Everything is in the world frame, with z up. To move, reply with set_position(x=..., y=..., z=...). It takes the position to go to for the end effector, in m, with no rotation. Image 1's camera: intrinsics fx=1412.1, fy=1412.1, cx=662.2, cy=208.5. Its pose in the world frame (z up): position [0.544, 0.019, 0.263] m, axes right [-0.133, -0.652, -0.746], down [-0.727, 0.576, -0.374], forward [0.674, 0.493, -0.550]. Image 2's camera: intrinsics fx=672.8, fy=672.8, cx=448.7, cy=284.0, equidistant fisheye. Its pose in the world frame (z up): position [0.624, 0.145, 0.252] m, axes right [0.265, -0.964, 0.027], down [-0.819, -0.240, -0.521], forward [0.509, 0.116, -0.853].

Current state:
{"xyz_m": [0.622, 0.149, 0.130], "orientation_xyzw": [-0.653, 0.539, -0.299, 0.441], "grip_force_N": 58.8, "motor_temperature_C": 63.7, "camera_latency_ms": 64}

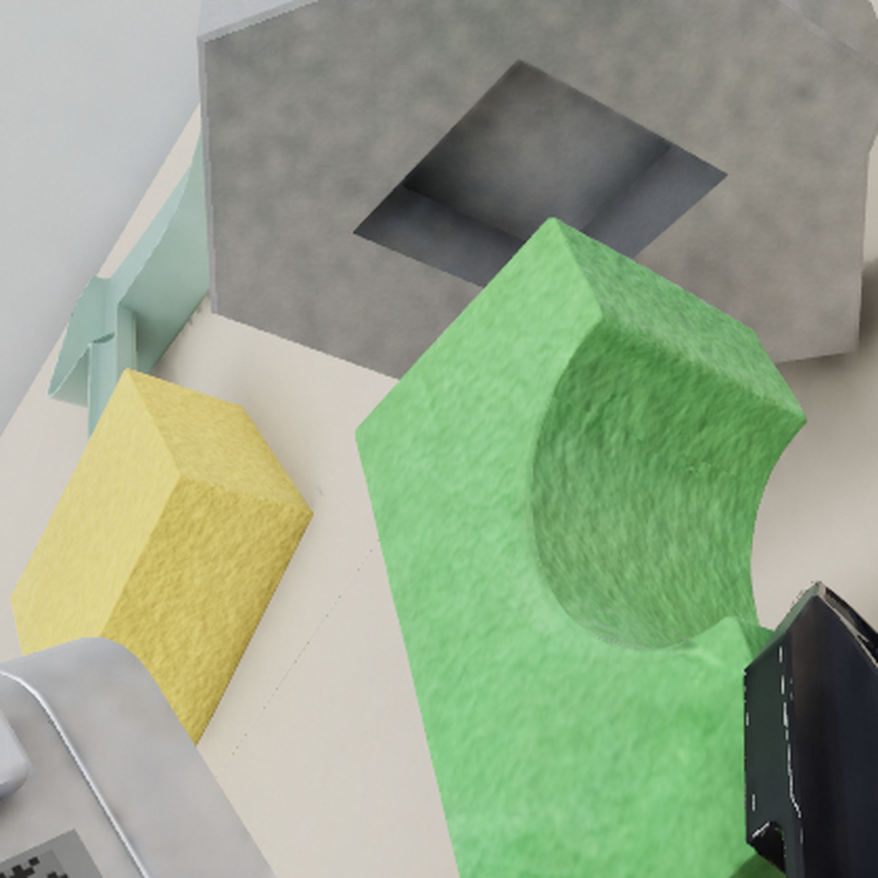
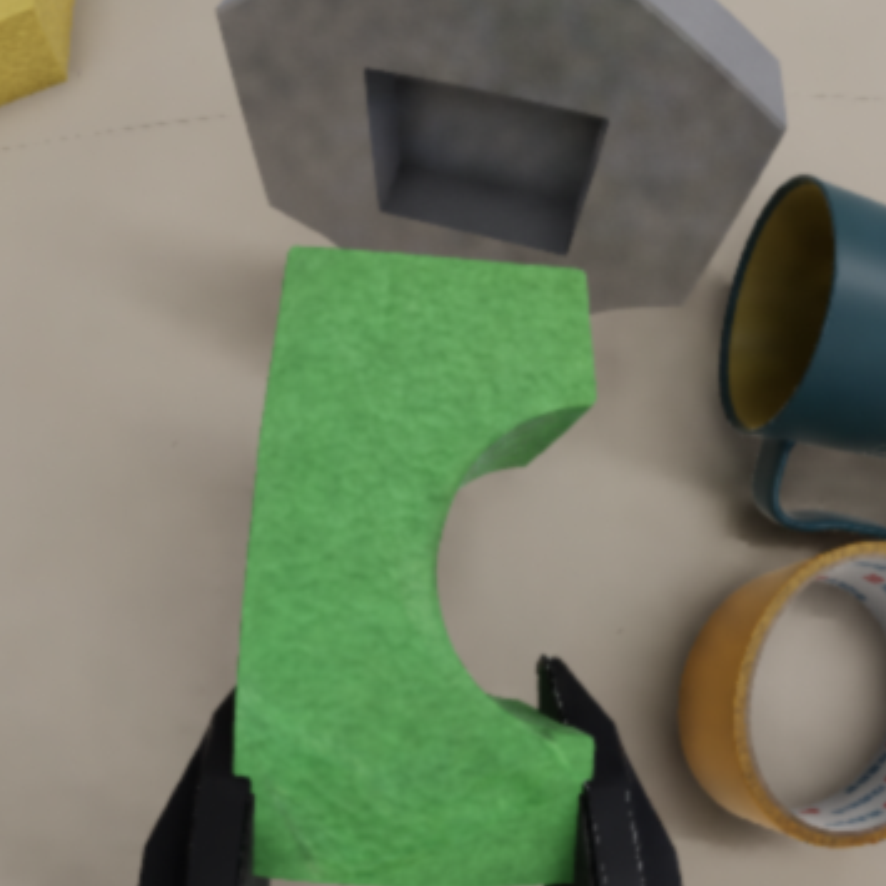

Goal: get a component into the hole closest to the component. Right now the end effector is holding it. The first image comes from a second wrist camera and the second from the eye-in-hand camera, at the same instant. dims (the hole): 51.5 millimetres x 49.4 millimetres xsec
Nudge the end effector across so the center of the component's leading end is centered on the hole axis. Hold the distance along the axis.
set_position(x=0.622, y=0.149, z=0.130)

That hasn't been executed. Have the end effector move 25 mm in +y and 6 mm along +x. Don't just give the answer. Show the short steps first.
Now at [0.622, 0.149, 0.130]
Move by [0.006, 0.025, 0.000]
x: 0.622 + 0.006 = 0.628
y: 0.149 + 0.025 = 0.174
z: 0.130 + 0.000 = 0.130
=> set_position(x=0.628, y=0.174, z=0.130)
